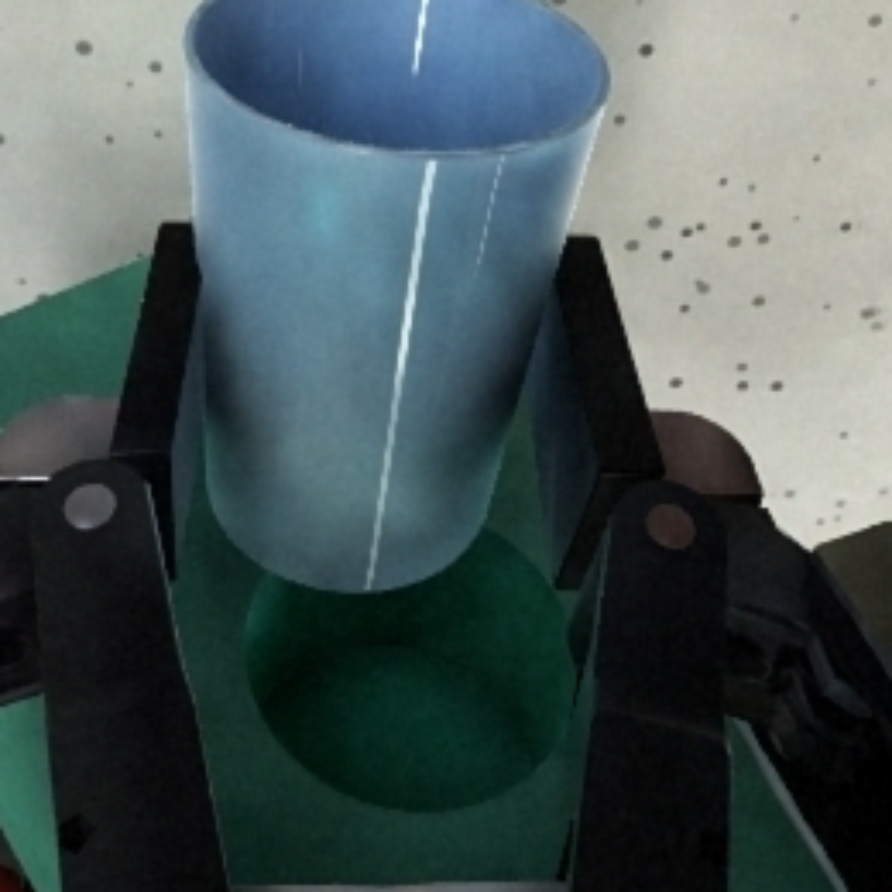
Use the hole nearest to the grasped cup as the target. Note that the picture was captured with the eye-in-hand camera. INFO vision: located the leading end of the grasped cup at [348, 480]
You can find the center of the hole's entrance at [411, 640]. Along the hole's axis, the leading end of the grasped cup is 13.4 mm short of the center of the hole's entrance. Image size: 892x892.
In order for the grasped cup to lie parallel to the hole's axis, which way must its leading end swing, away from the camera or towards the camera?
Away
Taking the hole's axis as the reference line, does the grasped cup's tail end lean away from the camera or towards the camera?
Away
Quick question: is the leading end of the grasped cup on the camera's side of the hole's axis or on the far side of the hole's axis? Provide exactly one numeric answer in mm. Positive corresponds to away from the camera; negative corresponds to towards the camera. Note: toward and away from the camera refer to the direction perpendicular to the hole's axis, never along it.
12.5
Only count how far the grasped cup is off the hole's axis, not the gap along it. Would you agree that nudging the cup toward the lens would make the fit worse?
No
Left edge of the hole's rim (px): [247, 613]
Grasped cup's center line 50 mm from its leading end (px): [384, 163]
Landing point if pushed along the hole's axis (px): [340, 547]
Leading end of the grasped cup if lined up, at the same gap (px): [423, 572]
